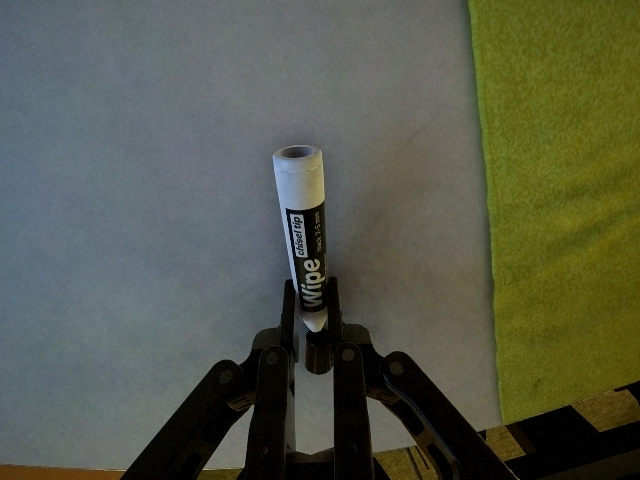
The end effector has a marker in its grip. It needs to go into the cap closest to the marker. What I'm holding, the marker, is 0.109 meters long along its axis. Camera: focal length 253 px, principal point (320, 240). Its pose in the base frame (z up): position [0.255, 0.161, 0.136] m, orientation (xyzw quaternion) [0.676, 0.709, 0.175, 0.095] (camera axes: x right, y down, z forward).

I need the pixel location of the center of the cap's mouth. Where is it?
(318, 336)
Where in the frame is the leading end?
(315, 326)
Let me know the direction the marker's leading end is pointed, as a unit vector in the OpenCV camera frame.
[0.05, 0.80, 0.60]
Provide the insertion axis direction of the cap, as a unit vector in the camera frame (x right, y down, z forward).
[0.01, 0.93, 0.38]
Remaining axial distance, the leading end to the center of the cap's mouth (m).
0.0076 m
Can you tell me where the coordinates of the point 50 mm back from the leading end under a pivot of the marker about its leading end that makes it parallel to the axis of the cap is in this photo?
(314, 254)
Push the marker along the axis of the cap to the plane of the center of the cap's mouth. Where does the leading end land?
(315, 336)
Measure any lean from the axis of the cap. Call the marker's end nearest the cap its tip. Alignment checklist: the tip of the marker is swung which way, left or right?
right
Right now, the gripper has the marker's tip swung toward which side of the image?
Right
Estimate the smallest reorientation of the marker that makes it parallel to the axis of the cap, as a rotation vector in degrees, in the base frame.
[1, -15, -4]
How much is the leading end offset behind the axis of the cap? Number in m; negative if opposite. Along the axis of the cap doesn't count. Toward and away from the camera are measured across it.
0.0001
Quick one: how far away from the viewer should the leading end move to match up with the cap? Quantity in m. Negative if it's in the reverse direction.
-0.0001
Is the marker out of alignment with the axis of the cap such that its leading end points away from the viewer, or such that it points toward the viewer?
Away
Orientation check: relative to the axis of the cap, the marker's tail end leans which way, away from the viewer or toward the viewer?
Toward
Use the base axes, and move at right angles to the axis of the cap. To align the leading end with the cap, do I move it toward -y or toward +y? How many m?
+y, 0.0017 m
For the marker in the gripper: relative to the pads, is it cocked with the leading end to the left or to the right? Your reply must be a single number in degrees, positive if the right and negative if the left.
0.0
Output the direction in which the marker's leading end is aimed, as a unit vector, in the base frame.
[0.96, 0.14, -0.25]
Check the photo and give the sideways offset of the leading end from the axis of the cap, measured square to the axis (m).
0.0017 m
